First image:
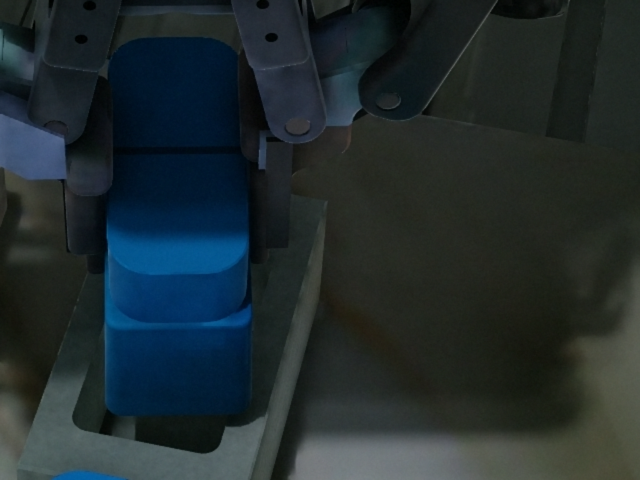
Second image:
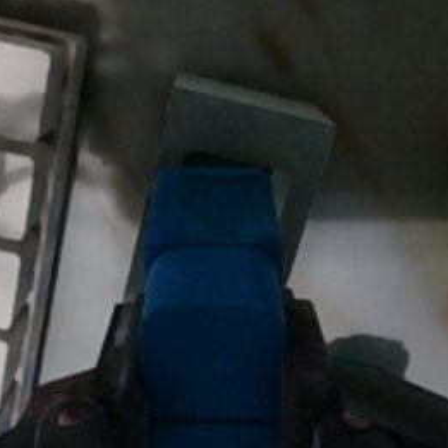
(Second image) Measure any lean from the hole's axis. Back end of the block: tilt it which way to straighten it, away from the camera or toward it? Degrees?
Toward the camera, 9°
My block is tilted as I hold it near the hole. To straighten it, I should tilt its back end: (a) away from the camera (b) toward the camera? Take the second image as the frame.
b
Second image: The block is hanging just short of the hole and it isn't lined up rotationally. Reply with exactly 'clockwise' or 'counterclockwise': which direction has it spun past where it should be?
counterclockwise
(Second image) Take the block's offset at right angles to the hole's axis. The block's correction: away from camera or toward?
Away from the camera.
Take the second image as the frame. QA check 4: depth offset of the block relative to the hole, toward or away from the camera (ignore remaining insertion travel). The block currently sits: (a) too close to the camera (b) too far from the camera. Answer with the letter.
a
